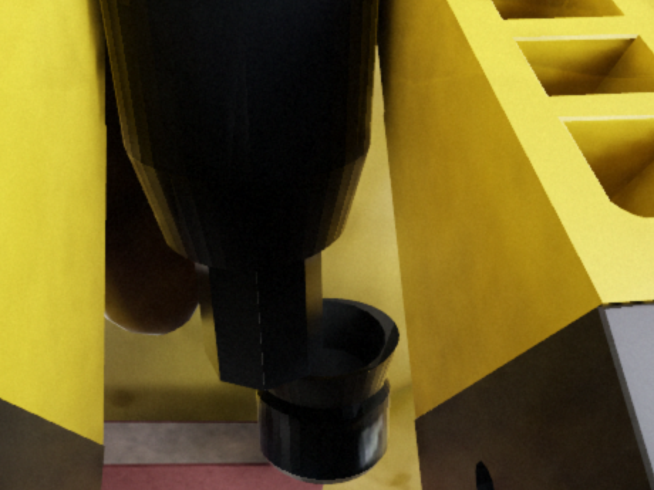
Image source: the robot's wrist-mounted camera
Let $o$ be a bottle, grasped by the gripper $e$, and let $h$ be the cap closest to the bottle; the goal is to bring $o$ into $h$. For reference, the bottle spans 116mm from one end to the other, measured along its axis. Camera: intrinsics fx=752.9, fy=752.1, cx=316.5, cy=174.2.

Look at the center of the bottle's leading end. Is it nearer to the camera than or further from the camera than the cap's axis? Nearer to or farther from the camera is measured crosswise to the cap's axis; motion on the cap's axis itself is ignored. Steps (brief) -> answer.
Leading end at [264, 349], cap at [324, 336]
Gap along the axis ≈ 4.2 mm
Pushed straight in, it lands at [264, 370]
Its miss has a component of 33.1 px nearer to the camera
Scale that way ≈ 3.7 px/mm
Offset = 33.1 / 3.7 = 8.9 mm
=> nearer
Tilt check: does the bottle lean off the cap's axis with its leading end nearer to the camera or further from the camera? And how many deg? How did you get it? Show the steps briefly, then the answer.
If it were straight, the bottle would be seen about 53° from end-on
It's seen about 50° from end-on
Its rear end leans 53 - 50 = 3° nearer to the camera, so its leading end points further from the camera
=> 3° further
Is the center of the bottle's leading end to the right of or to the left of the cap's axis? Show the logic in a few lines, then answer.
Leading end at [264, 349], cap at [324, 336]
Gap along the axis ≈ 4.2 mm
Pushed straight in, it lands at [264, 370]
Its miss has a component of 59.7 px to the left
Scale that way ≈ 5.93 px/mm
Offset = 59.7 / 5.93 = 10.1 mm
=> left
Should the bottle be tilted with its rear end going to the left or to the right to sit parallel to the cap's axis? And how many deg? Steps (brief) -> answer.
Leading end at [264, 349]
50 mm back along its center line: [248, 49]
If it were straight, that would be at [254, 43]
The difference has a component of 5.3 px to the left
At about 7.59 px/mm, that's 5.3 / 7.59 = 0.7 mm
Its rear end leans asin(0.7 / 50) = 1° that way, so its leading end points to the right
=> 1° right
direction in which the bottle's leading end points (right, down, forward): [0.01, 0.89, 0.45]
